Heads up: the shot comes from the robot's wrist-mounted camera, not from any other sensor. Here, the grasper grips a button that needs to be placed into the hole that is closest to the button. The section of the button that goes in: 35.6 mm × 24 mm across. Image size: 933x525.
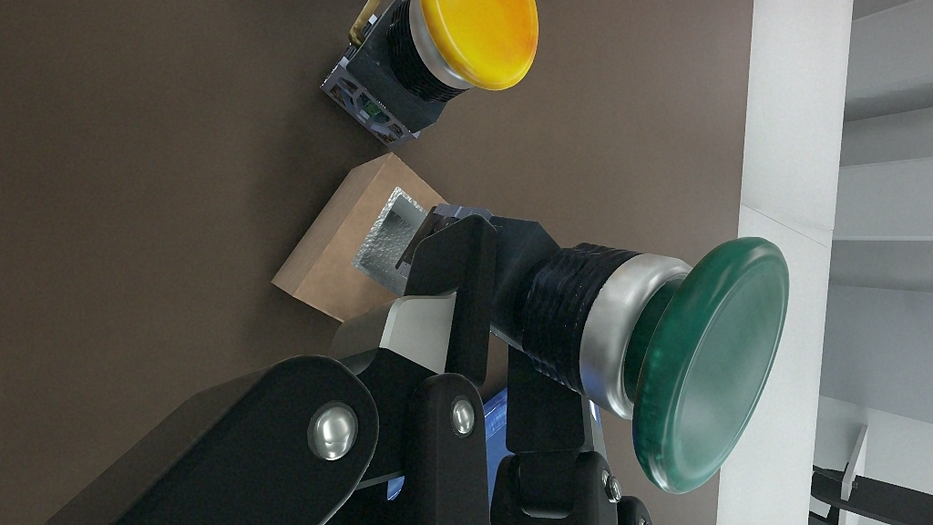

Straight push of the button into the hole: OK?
Not yet. Tilt the button's back end 8° up in the image and 2° away from the camera, pivoting on its leading end. Move the button 2 mm toward the camera. Then push it straight in.
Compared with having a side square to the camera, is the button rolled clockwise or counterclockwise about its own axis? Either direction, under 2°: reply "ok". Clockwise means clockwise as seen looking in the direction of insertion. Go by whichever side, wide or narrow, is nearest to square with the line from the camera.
clockwise
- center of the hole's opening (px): (421, 259)
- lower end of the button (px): (451, 265)
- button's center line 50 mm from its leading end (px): (577, 315)
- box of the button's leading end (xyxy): [390, 204, 501, 318]
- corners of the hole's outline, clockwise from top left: (400, 193), (473, 256), (440, 318), (355, 262)
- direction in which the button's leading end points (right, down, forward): [-0.56, -0.20, 0.81]
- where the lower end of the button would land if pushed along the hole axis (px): (425, 262)
